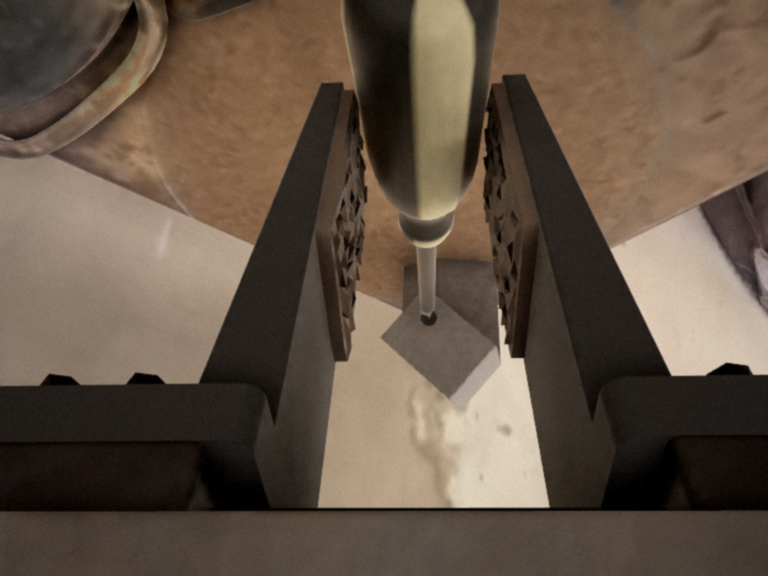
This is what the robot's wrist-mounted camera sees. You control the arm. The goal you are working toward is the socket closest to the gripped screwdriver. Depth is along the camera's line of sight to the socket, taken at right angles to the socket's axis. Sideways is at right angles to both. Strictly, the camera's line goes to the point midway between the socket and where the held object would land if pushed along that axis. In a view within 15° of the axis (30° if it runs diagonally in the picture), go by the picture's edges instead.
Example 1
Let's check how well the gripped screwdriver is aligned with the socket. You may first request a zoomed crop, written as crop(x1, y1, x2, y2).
crop(380, 280, 480, 380)
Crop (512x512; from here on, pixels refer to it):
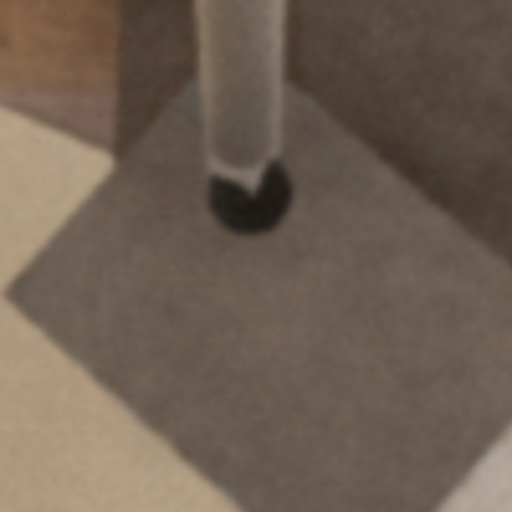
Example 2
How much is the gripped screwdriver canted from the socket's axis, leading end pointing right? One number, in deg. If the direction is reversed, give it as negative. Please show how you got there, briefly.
Leading end at (243, 177)
30 mm back along its center line: (242, 71)
If it were straight, that would be at (181, 75)
The difference has a component of 53.9 px right
At about 15.1 px/mm, that's 53.9 / 15.1 = 3.6 mm
Its back end leans asin(3.6 / 30) = 7° that way, so its leading end points left
So: -7
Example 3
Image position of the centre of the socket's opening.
(249, 193)
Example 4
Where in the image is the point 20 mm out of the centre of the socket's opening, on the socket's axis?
(211, 130)
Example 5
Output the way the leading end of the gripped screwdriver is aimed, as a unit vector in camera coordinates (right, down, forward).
[0.07, 0.27, 0.96]
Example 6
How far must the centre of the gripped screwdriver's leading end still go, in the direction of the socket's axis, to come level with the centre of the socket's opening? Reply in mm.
6.8 mm
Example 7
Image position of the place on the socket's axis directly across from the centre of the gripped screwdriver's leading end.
(237, 173)
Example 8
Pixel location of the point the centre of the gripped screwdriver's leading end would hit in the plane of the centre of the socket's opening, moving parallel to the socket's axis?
(255, 197)
